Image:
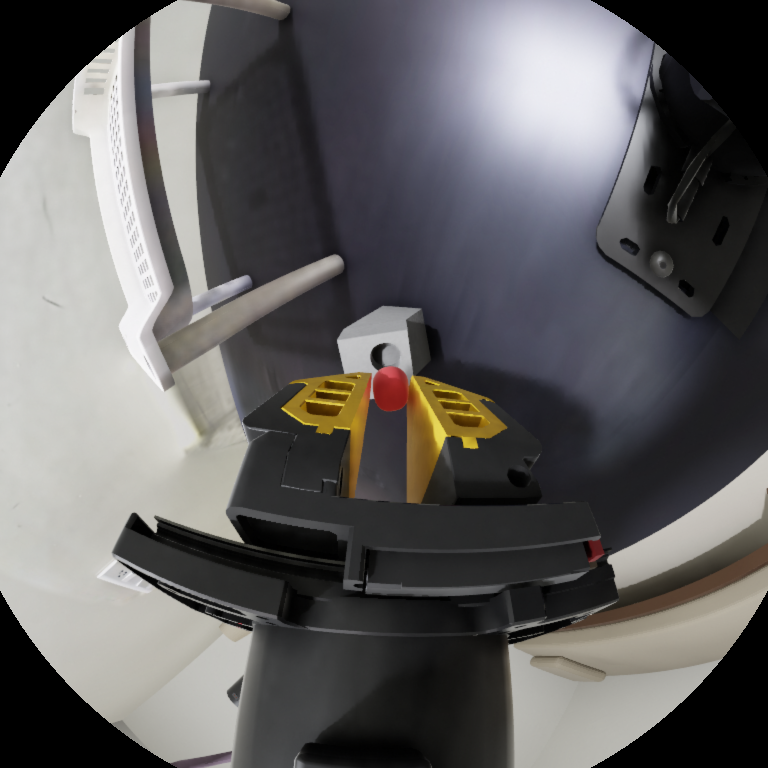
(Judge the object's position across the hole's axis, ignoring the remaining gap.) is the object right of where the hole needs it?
yes
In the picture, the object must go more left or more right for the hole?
More left
